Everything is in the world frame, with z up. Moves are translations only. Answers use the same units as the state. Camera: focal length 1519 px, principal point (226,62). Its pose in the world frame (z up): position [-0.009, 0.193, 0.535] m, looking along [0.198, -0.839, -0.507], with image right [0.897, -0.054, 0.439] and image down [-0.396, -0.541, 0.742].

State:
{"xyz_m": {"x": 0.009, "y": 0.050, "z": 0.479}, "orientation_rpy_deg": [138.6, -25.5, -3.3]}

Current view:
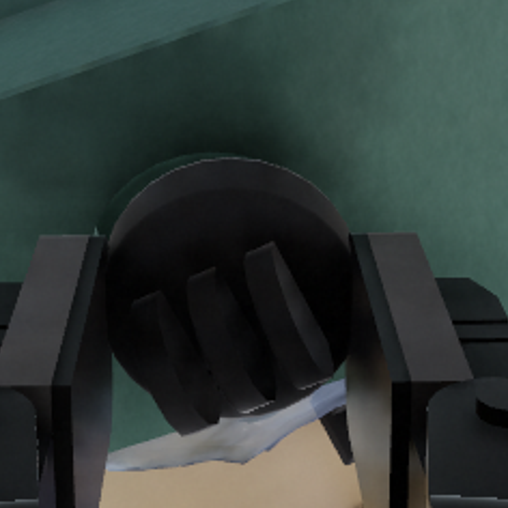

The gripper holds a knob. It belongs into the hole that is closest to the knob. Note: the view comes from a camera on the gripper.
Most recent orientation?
[138.6, -25.5, -3.3]
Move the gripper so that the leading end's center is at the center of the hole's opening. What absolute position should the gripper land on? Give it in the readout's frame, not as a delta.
{"x": 0.009, "y": 0.040, "z": 0.473}
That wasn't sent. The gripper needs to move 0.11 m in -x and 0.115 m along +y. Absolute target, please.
{"x": -0.101, "y": 0.165, "z": 0.479}
